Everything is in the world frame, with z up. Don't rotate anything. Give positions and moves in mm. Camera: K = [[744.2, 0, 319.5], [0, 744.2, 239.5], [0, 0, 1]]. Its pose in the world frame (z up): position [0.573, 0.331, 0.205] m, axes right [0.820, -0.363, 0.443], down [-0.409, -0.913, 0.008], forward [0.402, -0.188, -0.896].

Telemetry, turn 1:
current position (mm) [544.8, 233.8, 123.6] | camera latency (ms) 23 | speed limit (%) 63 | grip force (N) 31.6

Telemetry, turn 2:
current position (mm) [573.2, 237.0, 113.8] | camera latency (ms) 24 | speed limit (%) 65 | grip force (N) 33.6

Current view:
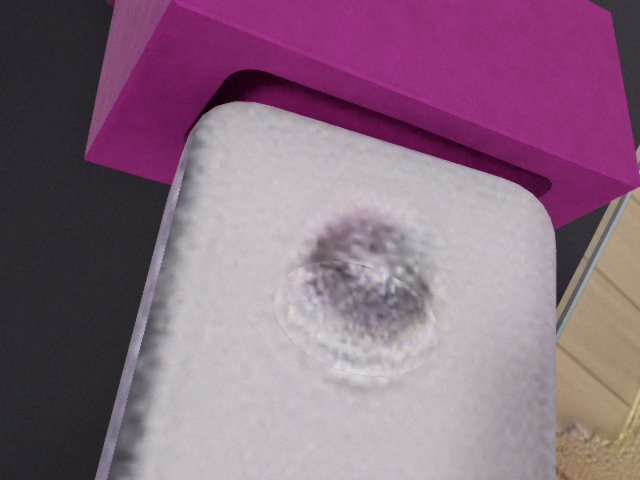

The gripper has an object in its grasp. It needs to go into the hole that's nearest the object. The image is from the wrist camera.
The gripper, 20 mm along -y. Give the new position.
[573.2, 217.0, 113.8]
